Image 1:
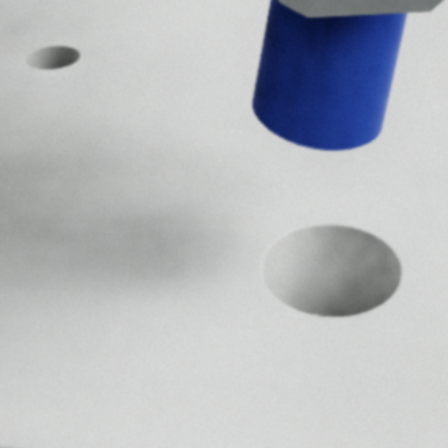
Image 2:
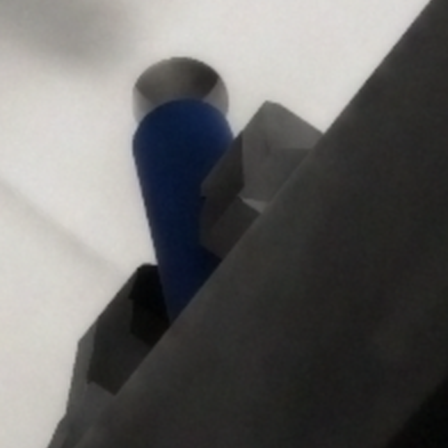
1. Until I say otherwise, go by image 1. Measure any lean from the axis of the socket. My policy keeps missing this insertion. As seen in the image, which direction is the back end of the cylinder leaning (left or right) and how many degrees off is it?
Right, 8 degrees

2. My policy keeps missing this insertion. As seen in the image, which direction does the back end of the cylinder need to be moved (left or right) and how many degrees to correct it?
Left, 8 degrees

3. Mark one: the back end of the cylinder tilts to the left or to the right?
right

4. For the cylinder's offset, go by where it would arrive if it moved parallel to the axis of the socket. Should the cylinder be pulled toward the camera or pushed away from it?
pulled

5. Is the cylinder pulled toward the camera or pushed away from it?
pushed

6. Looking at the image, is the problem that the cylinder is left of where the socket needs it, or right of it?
It's left of it.
